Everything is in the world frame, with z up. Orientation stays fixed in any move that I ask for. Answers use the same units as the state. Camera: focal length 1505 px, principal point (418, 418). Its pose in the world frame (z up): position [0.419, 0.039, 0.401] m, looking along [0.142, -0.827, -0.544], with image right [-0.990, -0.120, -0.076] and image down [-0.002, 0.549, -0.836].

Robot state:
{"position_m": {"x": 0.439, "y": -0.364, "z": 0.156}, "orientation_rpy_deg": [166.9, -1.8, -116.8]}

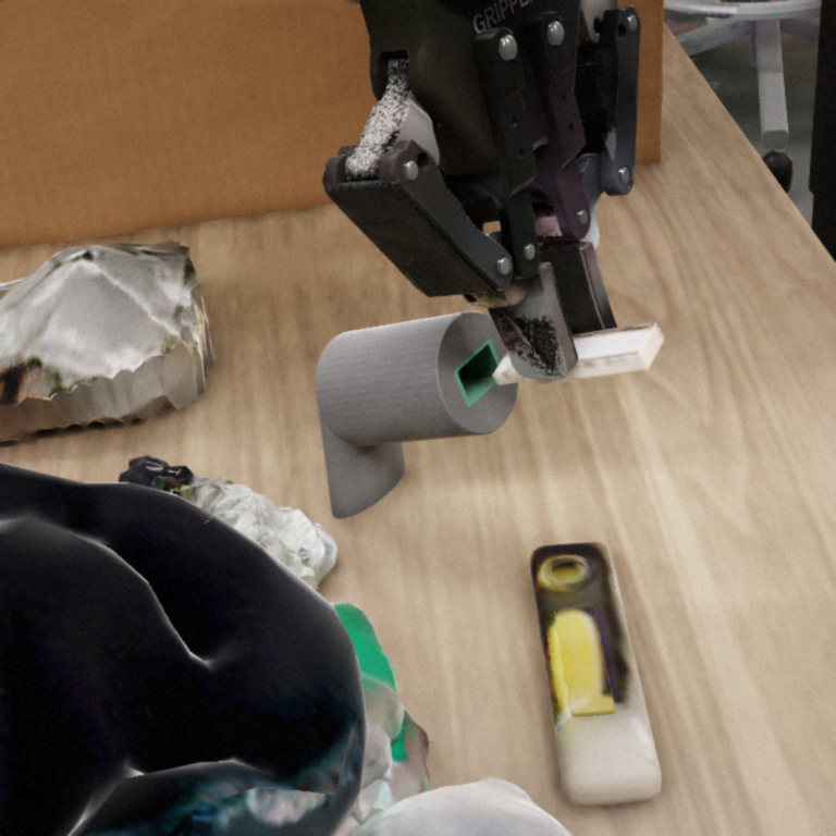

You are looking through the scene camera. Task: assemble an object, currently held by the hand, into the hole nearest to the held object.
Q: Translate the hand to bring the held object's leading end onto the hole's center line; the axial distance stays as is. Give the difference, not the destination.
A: {"x": 0.002, "y": 0.002, "z": 0.001}
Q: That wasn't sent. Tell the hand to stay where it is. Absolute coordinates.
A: {"x": 0.439, "y": -0.364, "z": 0.156}
